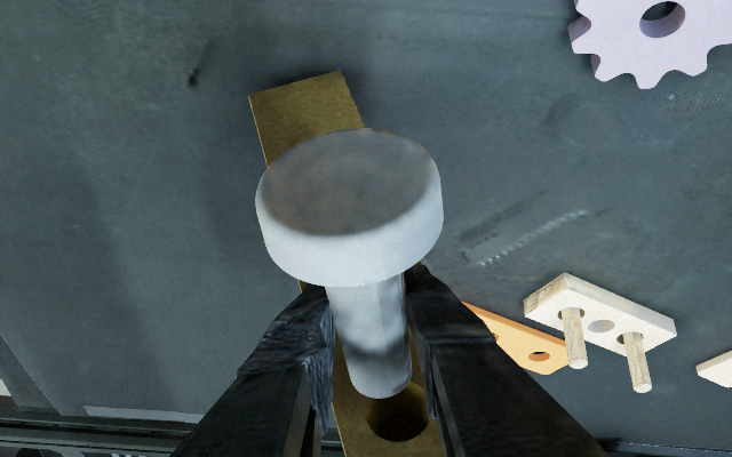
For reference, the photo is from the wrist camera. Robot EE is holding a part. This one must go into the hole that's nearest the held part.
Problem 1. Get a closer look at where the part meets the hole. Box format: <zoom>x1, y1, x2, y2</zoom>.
<zoom>230, 147, 540, 457</zoom>
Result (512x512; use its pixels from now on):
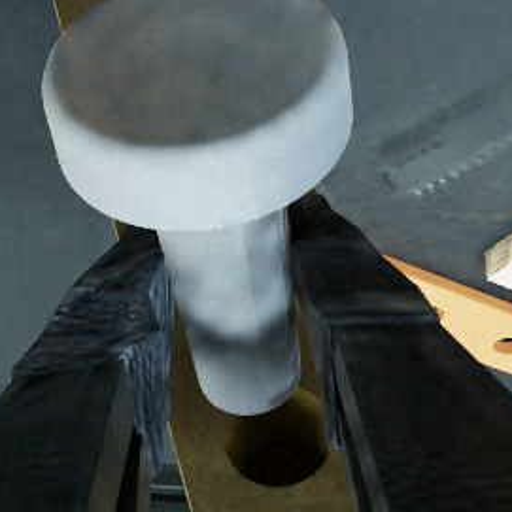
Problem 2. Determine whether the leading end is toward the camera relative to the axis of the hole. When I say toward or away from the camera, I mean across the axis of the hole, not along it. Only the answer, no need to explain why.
no
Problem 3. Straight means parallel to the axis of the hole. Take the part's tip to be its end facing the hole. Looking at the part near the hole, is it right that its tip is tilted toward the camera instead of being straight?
Yes
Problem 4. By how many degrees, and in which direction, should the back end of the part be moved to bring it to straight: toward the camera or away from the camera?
9°, toward the camera
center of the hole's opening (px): [277, 433]
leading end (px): [249, 372]
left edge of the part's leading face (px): [199, 382]
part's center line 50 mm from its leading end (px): [198, 92]
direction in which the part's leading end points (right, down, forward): [0.12, 0.73, 0.67]
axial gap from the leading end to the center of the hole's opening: 15.4 mm
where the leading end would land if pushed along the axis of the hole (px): [259, 421]
